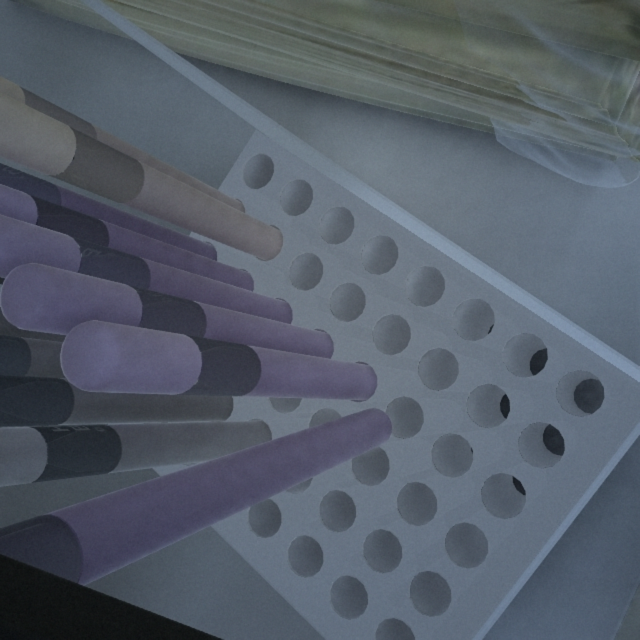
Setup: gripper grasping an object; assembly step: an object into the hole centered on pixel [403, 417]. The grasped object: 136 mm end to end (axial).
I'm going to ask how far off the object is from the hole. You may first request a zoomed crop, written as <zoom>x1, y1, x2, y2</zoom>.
<zoom>290, 340, 430, 480</zoom>
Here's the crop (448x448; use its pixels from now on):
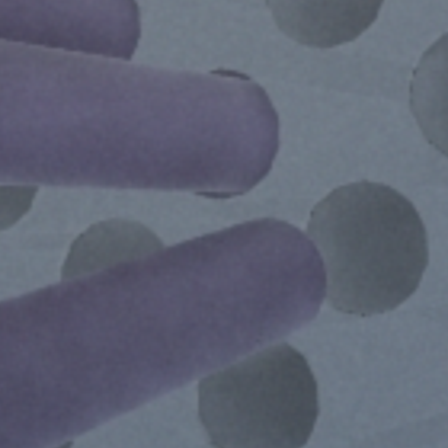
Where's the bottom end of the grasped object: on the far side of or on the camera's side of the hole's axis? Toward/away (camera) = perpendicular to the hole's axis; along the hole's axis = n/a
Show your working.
Leading end at (276, 275), hole at (362, 248)
Gap along the axis ≈ 3.3 mm
Pushed straight in, it lands at (291, 274)
Its miss has a component of 72.5 px away from the camera
Scale that way ≈ 13.31 px/mm
Offset = 72.5 / 13.31 = 5.4 mm
Answer: far side
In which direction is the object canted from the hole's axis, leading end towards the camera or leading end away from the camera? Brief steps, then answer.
Leading end at (276, 275)
30 mm back along its center line: (99, 345)
If it were straight, that would be at (111, 286)
The difference has a component of 17.0 px away from the camera
At about 15.47 px/mm, that's 17.0 / 15.47 = 1.1 mm
Its back end leans asin(1.1 / 30) = 2° that way, so its leading end points towards the camera
Answer: towards
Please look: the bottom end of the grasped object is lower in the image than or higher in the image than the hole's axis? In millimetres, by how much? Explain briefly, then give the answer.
Leading end at (276, 275), hole at (362, 248)
Gap along the axis ≈ 3.3 mm
Pushed straight in, it lands at (291, 274)
Its miss has a component of 22.8 px down in the image
Scale that way ≈ 14.06 px/mm
Offset = 22.8 / 14.06 = 1.6 mm
Answer: 1.6 mm lower
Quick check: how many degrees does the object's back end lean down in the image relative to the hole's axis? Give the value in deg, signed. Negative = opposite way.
7
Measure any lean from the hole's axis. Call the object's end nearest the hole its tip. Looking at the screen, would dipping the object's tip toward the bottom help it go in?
Yes
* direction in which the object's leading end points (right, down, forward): [0.42, -0.01, 0.91]
